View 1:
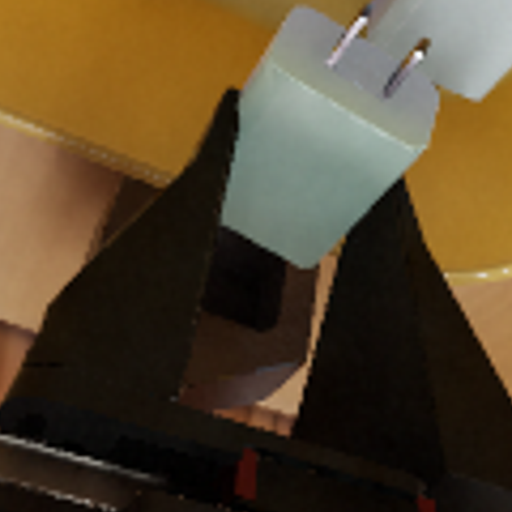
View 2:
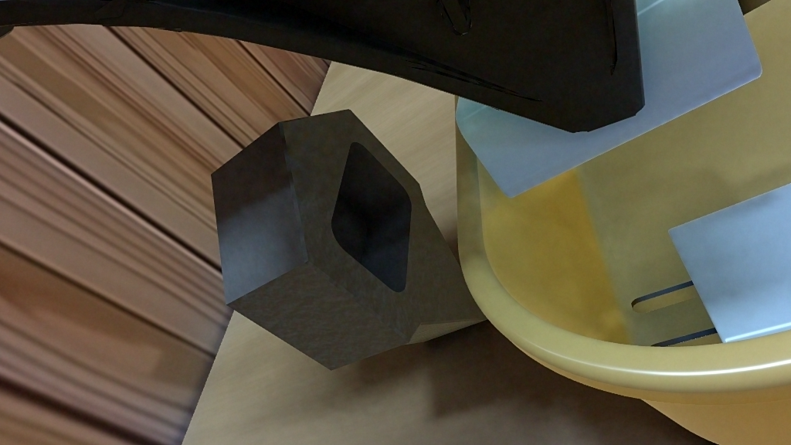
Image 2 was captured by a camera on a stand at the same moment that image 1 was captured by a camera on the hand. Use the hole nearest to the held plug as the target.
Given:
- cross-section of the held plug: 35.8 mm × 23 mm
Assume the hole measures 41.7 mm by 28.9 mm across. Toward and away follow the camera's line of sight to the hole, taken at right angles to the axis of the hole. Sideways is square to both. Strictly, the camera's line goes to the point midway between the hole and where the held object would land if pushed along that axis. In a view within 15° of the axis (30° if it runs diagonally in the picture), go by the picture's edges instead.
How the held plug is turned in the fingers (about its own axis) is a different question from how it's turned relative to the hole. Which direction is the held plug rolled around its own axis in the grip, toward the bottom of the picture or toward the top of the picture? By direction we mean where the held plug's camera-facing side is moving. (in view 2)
Up
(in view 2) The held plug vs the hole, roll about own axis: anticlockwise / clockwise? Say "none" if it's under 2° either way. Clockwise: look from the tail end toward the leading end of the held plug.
Clockwise
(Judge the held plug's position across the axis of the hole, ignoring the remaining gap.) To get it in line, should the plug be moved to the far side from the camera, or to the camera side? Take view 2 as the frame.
To the far side from the camera, 0.8 mm.
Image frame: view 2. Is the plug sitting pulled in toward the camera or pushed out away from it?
Pulled in toward the camera, 0.8 mm.
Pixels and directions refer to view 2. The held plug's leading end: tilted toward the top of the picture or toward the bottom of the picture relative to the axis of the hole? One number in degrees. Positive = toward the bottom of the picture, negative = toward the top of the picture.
0
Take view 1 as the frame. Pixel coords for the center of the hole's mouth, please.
(214,266)
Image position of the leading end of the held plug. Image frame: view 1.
(261,203)
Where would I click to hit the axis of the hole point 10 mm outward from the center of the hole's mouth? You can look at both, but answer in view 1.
(228,248)
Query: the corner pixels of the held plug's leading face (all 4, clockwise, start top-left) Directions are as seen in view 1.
(212,134), (337,206), (313,275), (177,200)
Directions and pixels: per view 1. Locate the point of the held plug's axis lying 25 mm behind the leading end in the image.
(308,142)
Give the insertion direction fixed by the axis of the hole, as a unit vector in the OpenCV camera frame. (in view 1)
[-0.44, 0.56, 0.70]
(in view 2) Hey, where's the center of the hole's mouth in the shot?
(377,212)
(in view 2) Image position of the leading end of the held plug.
(485,130)
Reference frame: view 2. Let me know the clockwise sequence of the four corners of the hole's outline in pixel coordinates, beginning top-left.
(353,134), (412,196), (404,300), (327,236)
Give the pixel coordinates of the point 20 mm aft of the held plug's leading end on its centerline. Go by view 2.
(566,82)
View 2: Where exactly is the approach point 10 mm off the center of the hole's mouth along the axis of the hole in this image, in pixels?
(405,197)
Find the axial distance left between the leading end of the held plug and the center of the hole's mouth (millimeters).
37.2
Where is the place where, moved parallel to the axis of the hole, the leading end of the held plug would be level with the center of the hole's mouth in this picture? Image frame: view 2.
(367,198)
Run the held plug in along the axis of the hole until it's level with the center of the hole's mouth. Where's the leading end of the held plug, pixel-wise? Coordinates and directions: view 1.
(205,278)
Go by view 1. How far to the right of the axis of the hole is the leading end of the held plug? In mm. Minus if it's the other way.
-0.1
